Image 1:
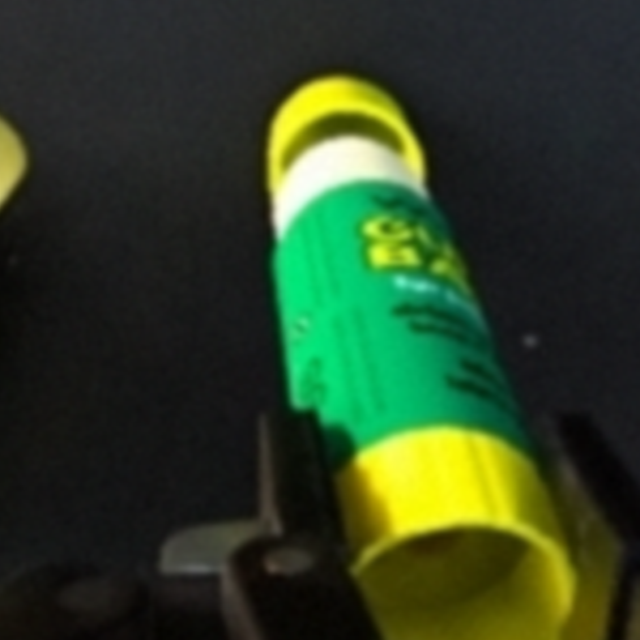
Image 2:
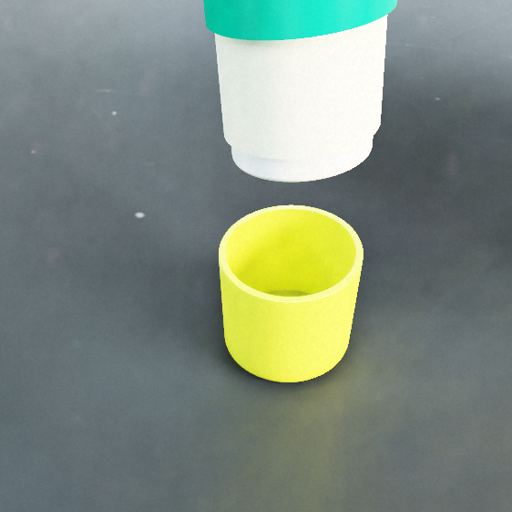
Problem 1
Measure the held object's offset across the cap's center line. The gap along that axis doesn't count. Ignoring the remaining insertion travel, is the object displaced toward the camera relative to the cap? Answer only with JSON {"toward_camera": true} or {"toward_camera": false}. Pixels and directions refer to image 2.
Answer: {"toward_camera": true}

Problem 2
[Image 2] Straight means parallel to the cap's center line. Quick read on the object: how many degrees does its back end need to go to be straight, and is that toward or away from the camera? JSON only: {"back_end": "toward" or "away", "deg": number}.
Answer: {"back_end": "toward", "deg": 9.6}

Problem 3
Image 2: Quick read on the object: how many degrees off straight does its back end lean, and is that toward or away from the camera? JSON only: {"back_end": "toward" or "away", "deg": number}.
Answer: {"back_end": "away", "deg": 9.6}

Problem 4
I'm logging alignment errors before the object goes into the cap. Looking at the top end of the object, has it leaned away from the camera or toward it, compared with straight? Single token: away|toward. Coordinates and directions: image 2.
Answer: away

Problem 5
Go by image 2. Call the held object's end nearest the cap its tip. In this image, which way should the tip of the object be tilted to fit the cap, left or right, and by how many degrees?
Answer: Left, 3.8 degrees

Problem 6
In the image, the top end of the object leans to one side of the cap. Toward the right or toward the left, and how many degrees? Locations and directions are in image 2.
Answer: Toward the left, 3.8°

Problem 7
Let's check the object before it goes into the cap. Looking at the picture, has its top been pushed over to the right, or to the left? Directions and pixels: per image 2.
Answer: Left

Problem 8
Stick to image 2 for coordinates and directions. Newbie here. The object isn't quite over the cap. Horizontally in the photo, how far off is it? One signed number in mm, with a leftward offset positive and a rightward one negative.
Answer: -1.1 mm
